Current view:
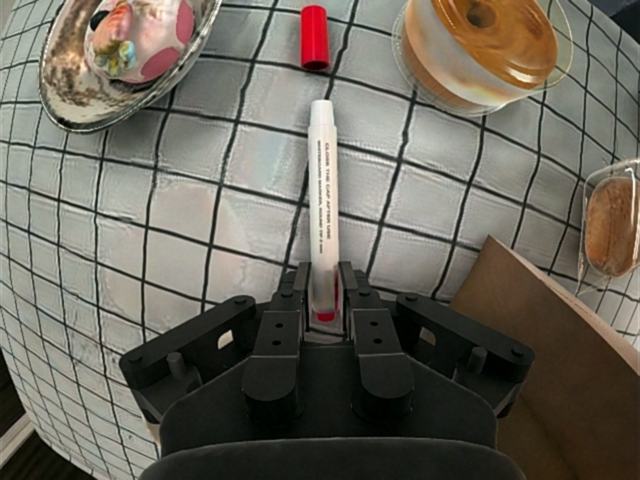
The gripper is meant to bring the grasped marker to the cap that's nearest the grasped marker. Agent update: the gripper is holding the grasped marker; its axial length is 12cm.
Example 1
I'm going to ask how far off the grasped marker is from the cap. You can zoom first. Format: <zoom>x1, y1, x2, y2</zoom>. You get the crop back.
<zoom>260, 40, 410, 190</zoom>
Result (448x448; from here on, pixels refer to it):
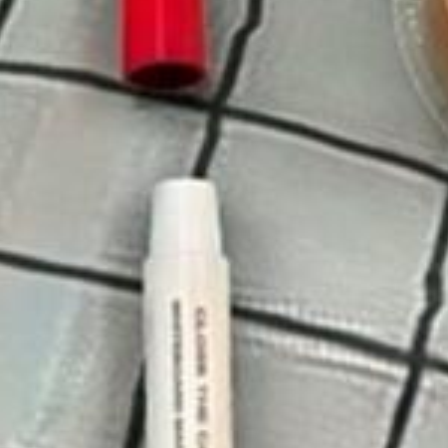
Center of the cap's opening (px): [165, 76]
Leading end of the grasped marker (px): [184, 186]
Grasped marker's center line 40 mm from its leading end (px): [188, 405]
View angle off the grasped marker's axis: 73 degrees
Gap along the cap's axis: 21.9 mm
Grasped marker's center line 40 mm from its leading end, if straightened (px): [191, 405]
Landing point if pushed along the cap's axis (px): [180, 76]
